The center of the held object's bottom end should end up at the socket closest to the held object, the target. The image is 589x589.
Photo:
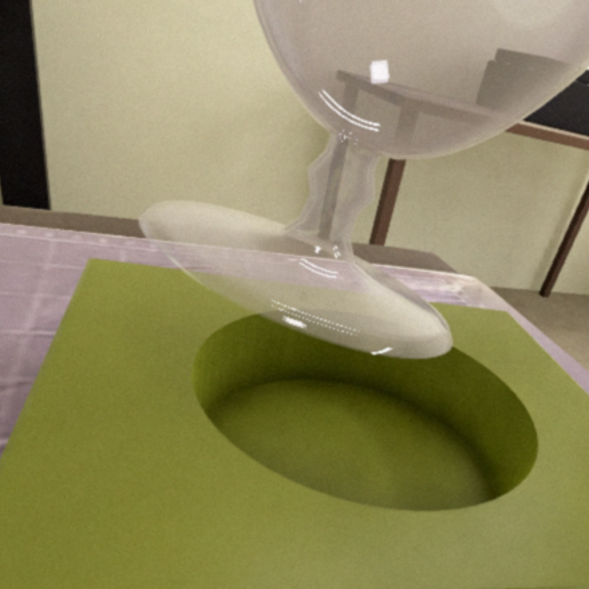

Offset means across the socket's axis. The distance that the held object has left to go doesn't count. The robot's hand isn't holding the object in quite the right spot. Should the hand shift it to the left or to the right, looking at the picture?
It should shift it to the right.

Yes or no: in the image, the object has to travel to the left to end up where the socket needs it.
No

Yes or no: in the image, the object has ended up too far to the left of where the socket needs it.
Yes

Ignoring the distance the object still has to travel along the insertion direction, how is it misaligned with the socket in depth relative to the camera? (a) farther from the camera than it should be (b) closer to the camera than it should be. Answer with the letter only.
a

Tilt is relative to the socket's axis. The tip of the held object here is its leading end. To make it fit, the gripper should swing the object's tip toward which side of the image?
Right

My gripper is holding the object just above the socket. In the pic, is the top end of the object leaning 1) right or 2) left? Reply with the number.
1

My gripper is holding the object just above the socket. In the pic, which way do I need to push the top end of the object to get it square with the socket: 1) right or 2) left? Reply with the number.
2

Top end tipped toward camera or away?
away
